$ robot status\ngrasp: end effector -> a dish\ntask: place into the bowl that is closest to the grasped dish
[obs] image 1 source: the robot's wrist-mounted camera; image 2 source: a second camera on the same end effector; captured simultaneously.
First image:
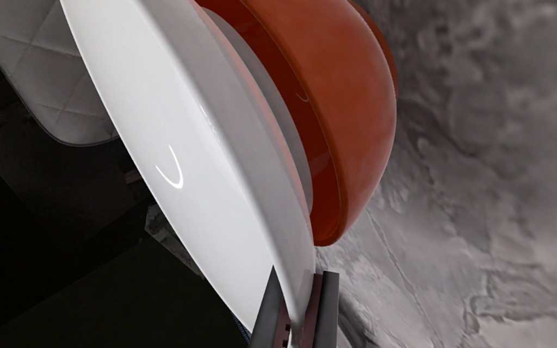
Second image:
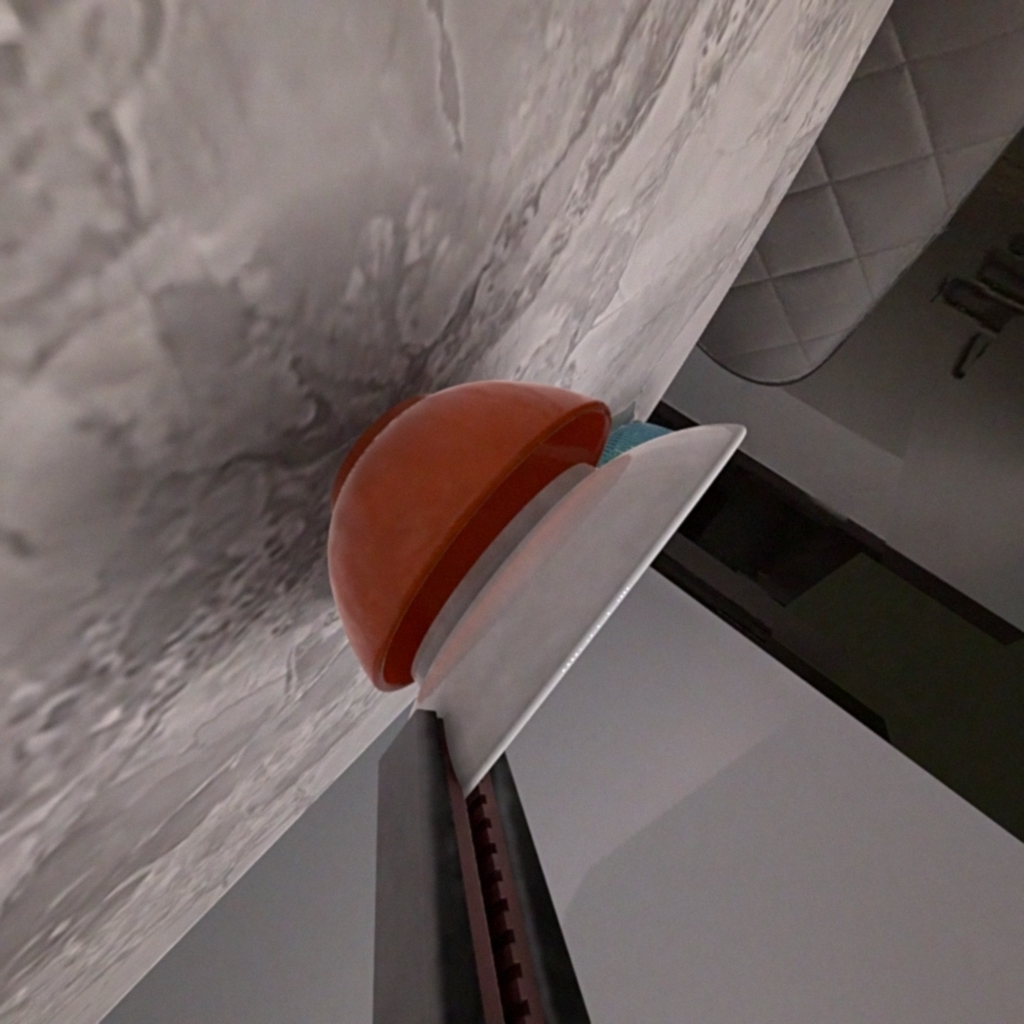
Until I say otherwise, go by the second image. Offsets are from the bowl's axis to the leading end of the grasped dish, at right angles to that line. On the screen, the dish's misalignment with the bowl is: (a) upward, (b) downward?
(b) downward

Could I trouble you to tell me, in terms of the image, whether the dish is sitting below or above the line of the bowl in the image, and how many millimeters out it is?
Below, 4.9 mm

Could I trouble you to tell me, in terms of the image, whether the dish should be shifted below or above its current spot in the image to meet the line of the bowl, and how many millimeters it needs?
Above, 4.9 mm

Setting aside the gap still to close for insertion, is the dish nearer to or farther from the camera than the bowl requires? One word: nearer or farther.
nearer

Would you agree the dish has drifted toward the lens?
Yes
